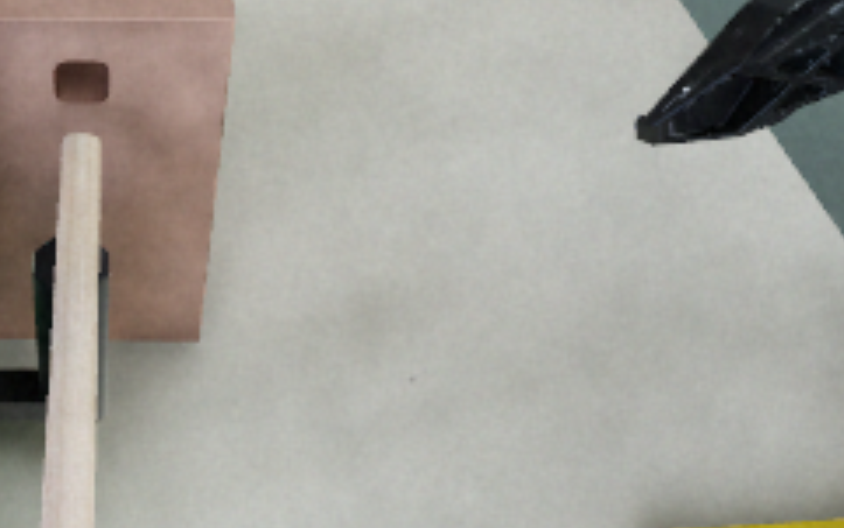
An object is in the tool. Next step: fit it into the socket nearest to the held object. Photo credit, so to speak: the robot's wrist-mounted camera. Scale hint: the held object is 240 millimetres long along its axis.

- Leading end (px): [81, 147]
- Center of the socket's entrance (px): [81, 82]
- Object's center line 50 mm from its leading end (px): [74, 329]
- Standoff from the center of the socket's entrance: 22.3 mm
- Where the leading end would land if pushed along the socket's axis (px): [83, 76]

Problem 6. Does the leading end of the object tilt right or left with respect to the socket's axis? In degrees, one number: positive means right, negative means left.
0

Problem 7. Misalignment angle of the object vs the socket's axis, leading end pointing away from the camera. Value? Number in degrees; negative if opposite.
6

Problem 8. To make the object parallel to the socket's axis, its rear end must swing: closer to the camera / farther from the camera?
Farther

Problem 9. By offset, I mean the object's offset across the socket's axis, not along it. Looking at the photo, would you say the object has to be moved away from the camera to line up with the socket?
Yes

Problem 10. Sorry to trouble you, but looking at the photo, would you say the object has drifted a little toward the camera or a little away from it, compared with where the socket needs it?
toward
